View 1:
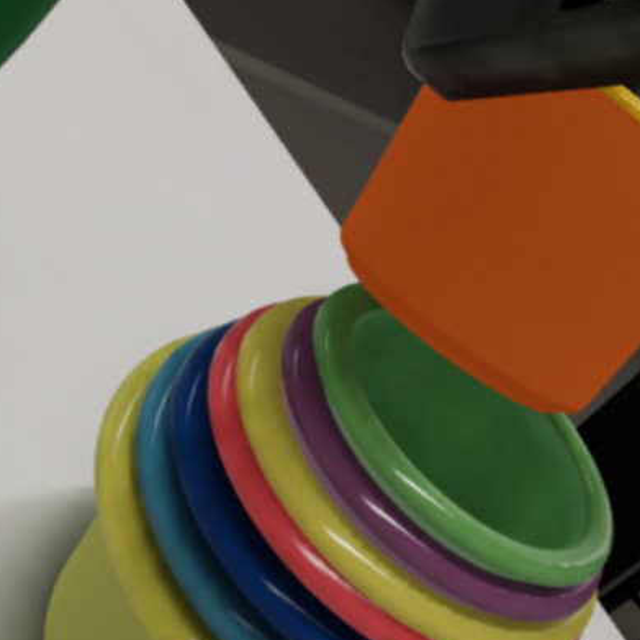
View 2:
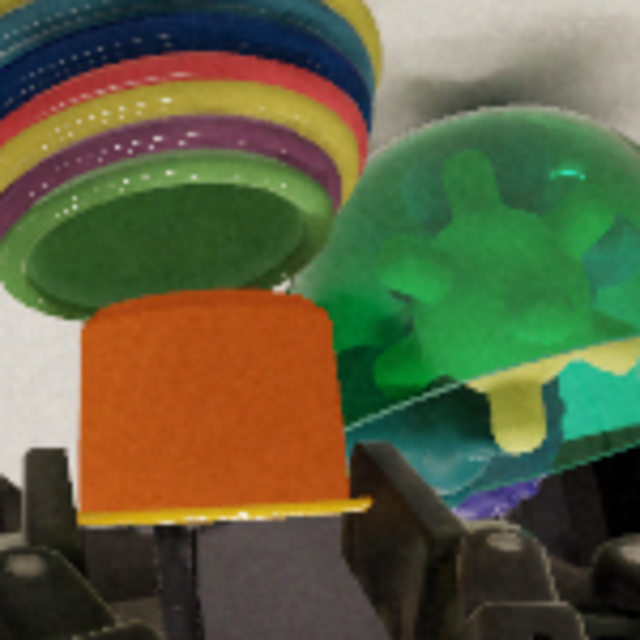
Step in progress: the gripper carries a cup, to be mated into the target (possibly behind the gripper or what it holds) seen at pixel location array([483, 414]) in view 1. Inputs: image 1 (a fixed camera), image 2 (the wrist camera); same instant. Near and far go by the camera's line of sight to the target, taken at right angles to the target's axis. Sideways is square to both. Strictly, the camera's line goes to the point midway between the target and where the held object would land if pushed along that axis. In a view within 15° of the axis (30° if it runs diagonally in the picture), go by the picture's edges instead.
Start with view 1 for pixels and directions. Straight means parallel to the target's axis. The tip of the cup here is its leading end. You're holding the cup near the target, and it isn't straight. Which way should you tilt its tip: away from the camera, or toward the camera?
away

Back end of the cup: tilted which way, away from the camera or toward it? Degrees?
Away from the camera, 11°

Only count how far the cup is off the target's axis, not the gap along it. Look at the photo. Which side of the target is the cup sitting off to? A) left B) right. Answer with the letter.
A

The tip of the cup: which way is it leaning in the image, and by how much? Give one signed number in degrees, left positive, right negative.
-7°

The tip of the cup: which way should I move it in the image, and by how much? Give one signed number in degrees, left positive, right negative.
7°

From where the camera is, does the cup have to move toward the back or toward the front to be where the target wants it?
front

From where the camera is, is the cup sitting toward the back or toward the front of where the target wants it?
back

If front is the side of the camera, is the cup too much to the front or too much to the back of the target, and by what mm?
Too much to the back, 1.1 mm.
